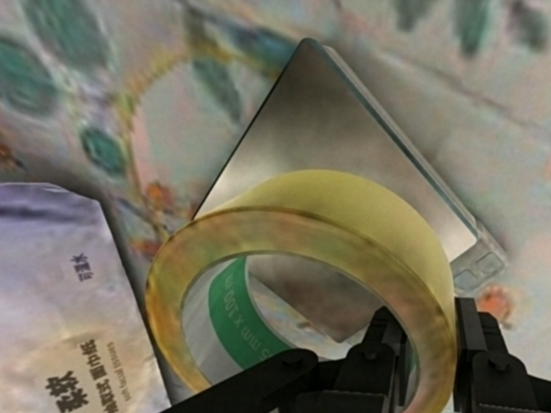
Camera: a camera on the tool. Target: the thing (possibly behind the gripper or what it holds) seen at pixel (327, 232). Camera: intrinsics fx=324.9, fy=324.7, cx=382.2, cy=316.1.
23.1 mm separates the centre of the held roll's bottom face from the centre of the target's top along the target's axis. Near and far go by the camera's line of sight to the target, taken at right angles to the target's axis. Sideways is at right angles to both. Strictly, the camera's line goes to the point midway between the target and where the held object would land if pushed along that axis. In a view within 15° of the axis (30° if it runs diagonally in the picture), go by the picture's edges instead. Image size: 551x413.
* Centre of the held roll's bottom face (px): (334, 295)
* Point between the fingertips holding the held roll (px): (433, 328)
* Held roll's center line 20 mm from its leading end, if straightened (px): (320, 323)
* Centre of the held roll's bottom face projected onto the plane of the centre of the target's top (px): (346, 269)
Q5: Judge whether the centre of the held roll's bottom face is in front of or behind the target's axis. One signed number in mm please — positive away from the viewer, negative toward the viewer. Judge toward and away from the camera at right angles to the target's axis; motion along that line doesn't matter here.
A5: +11.5
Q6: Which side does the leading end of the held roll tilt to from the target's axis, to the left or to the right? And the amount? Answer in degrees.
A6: Right, 1 degree
